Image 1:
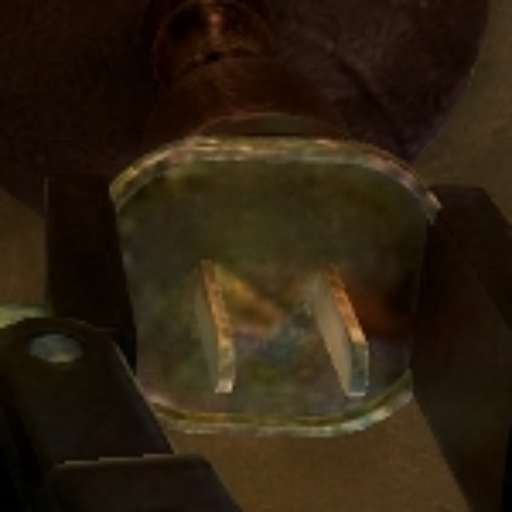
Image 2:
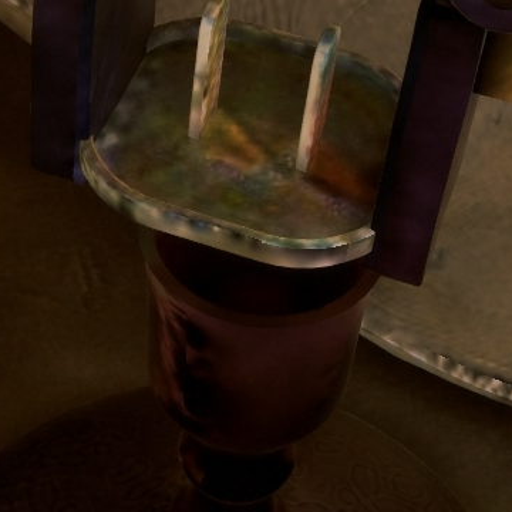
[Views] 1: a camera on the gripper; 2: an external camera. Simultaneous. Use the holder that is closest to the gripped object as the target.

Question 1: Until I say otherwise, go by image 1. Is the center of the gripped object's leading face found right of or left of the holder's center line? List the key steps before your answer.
Leading end at (261, 281), holder at (268, 236)
Gap along the axis ≈ 12.4 mm
Pushed straight on, it lands at (246, 230)
Its miss has a component of 19.2 px left
Scale that way ≈ 8.9 px/mm
Offset = 19.2 / 8.9 = 2.2 mm
So: left
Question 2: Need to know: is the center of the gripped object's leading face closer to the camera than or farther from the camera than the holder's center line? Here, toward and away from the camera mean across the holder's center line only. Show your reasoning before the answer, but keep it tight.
Image 1: leading end at (261, 281), holder at (268, 236)
Image 2: leading end at (254, 145), holder at (263, 232)
Let g be the gap along the axis, d the offset away from image 1's camera, and s the offset to the right in image 1
s ≈ -2.2 mm
In image 1 it looks 4.4 mm out along the axis: 0.46 g + 0.89 d + 0.01 s = 4.4
In image 2 it looks 9.6 mm out along the axis: 0.7 g - 0.71 d + 0.09 s = 9.6
Solving: g = 12.5 mm, d = -1.5 mm
So: closer
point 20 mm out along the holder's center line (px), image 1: (296, 323)
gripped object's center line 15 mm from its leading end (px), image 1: (285, 355)
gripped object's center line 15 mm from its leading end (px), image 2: (268, 45)
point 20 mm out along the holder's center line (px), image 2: (279, 105)
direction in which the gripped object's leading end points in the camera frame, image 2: [-0.12, 0.74, 0.66]
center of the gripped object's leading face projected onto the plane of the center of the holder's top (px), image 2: (245, 222)
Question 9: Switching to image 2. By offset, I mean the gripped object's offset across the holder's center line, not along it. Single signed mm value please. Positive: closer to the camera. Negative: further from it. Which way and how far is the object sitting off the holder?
-1.2
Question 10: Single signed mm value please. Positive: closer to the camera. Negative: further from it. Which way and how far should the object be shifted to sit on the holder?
1.2
